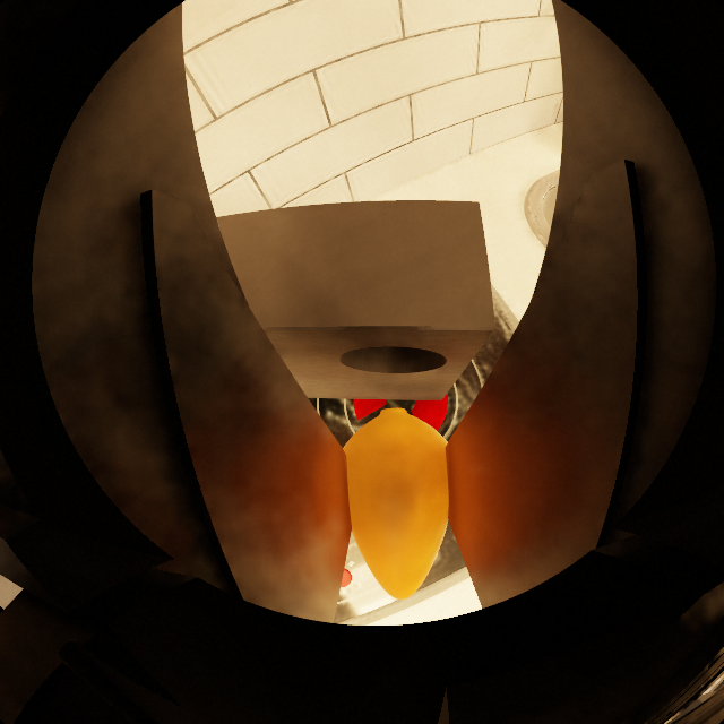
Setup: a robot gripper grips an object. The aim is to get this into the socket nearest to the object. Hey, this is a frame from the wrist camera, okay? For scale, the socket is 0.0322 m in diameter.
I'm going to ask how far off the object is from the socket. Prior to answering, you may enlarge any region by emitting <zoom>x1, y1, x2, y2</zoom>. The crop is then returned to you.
<zoom>230, 300, 610, 680</zoom>
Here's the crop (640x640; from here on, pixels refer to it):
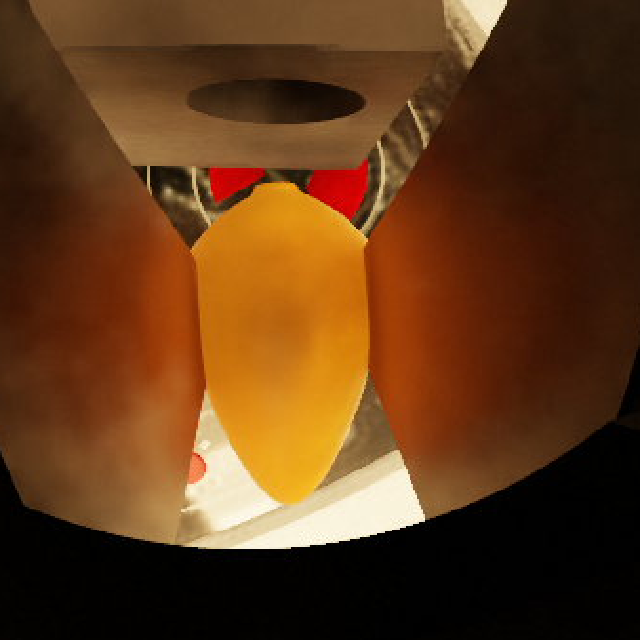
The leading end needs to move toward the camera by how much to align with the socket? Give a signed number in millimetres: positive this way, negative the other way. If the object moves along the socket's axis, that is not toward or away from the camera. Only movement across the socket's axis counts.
-1.8
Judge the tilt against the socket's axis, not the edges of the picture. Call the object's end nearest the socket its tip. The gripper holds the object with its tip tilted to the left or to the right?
The tip is tilted to the left.
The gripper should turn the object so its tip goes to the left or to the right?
So the tip goes to the right.
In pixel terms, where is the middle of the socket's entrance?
[274, 104]
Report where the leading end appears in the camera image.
[274, 183]
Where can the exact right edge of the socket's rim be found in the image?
[364, 106]
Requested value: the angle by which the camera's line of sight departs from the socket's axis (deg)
76 degrees
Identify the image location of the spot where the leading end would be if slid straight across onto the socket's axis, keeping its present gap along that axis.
[273, 184]
